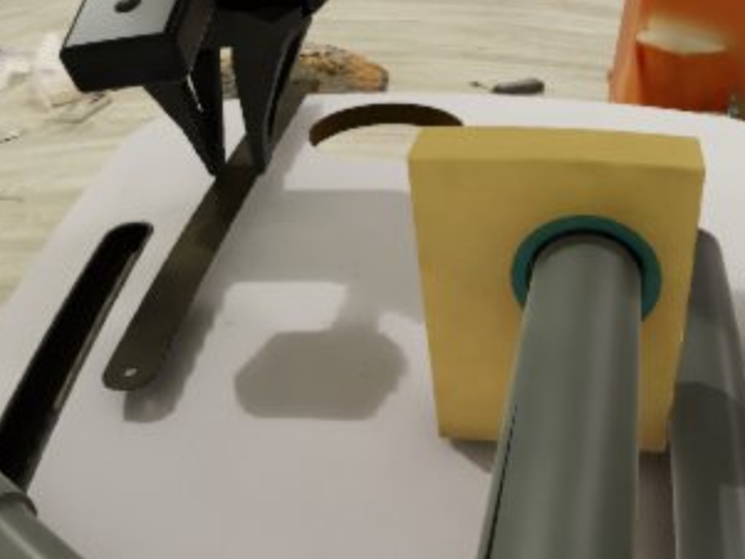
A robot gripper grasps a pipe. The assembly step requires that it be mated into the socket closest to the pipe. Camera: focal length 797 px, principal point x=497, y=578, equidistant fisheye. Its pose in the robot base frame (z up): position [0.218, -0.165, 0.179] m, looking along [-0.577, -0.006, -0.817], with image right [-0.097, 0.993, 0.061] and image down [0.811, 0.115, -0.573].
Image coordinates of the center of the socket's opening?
x=586, y=280
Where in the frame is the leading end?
x=586, y=280
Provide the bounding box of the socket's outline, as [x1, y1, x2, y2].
[525, 228, 647, 329]
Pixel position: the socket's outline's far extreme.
x=582, y=328
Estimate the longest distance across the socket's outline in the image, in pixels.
122
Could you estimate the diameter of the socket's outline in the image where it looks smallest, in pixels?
100
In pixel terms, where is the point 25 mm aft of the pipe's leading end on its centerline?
x=580, y=335
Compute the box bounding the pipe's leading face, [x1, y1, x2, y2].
[532, 233, 639, 323]
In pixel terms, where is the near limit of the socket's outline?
x=589, y=228
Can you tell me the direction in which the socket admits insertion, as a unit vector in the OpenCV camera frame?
[0.12, -0.81, 0.58]
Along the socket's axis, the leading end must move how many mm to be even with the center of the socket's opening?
2.3 mm
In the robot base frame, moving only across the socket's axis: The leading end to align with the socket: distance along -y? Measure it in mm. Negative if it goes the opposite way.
-0.1
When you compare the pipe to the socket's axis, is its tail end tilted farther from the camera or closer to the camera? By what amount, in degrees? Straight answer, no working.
1.3° closer
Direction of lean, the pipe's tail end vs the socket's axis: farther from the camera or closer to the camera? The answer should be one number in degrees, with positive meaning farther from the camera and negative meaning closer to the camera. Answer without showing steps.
-1.3
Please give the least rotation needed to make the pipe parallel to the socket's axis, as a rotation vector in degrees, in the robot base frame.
[0, 1, 1]
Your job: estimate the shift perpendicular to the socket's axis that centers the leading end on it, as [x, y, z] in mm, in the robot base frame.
[0.0, 0.1, -1.6]
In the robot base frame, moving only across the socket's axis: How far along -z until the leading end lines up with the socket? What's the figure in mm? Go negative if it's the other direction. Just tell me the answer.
1.6
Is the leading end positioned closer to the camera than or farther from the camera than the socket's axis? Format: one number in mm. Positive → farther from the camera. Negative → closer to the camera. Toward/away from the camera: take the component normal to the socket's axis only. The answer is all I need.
-1.6
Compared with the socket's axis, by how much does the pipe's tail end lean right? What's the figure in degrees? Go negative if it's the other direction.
-0.9
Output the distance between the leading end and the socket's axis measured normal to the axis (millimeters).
1.6
